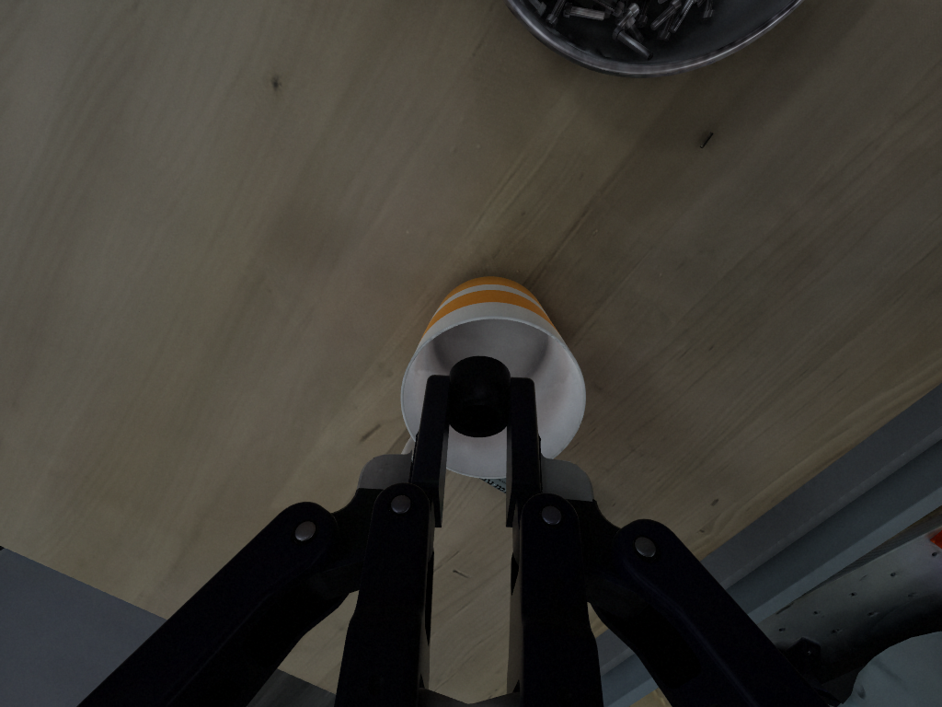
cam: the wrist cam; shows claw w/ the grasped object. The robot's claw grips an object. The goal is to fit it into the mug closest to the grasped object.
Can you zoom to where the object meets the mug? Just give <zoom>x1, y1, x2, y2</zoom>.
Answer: <zoom>260, 110, 730, 580</zoom>
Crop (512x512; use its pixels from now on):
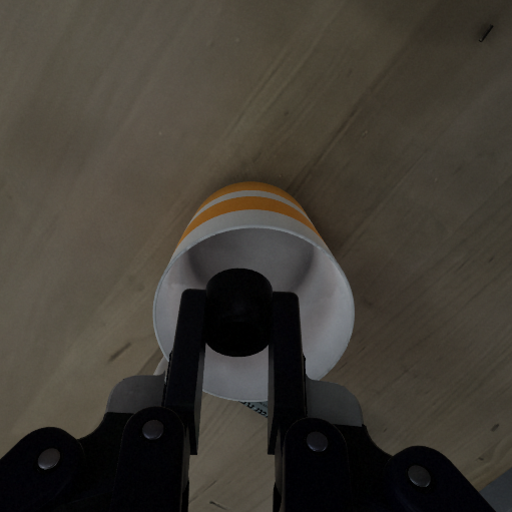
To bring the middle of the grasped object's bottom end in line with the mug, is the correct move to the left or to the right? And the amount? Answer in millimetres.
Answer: 4.4 mm right
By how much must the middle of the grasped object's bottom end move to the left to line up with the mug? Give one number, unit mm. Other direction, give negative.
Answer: -4.4
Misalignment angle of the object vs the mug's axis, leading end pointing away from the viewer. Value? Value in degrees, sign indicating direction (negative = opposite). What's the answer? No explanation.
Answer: -20
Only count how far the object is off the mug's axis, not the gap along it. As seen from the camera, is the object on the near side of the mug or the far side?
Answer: near
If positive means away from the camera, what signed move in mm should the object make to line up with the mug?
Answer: +19.8 mm
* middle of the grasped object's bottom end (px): [238, 292]
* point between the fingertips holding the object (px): [238, 315]
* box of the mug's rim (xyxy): [156, 228, 350, 399]
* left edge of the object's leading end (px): [205, 292]
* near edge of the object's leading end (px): [237, 267]
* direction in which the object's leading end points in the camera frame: [0.04, -0.67, 0.74]
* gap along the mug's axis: 17.8 mm
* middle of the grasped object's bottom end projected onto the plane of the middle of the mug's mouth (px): [238, 269]
